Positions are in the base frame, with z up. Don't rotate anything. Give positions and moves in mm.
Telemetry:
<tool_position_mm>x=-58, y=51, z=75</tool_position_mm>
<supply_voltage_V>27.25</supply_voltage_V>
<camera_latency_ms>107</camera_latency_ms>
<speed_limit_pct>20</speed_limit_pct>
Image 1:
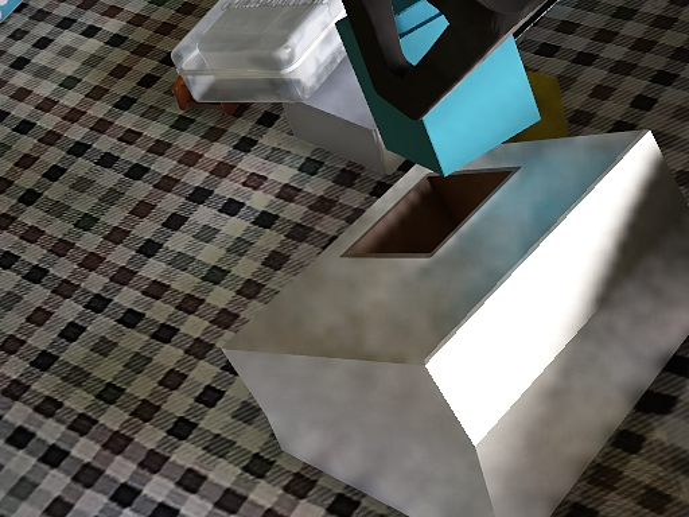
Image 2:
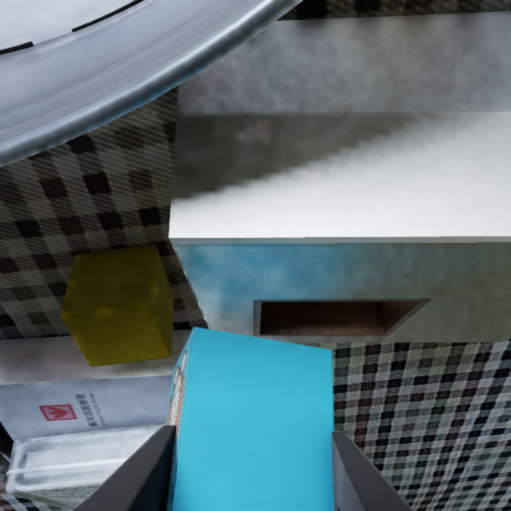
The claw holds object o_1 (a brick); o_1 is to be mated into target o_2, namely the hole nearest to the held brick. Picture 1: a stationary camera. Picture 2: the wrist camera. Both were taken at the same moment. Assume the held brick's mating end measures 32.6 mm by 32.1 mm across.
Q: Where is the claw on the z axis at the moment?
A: 75

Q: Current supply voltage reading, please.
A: 27.25 V
